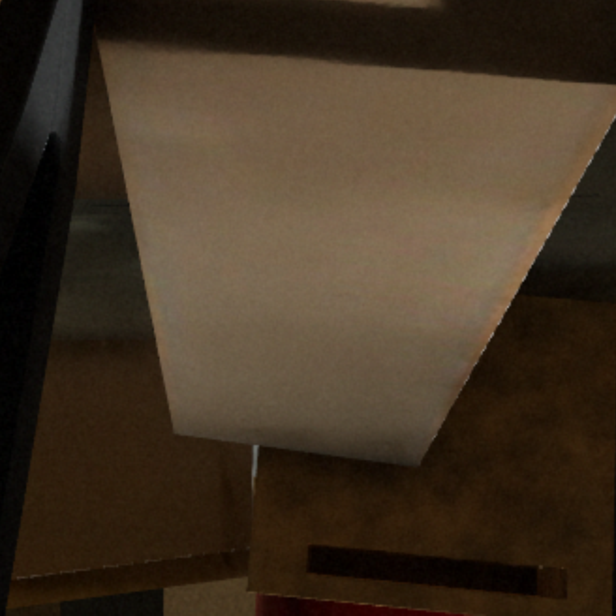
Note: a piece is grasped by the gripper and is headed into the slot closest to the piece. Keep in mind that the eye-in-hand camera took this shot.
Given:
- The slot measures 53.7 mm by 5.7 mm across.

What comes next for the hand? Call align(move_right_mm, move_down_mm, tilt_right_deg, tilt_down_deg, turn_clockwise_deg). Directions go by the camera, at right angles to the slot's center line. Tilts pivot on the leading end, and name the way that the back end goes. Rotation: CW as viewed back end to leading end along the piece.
align(28.7, 25.4, -1, 6, -2)

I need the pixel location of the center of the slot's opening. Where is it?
(436, 571)

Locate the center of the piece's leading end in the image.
(296, 438)

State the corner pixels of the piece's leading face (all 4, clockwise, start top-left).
(177, 411), (419, 443), (418, 467), (173, 434)

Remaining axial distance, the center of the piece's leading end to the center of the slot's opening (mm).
Unclear from nearly end-on: about 0 to 19 mm. A look from the side would help.

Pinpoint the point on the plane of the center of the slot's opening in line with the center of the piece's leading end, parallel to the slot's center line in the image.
(296, 439)

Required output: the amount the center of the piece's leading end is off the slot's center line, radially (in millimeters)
38.3 mm
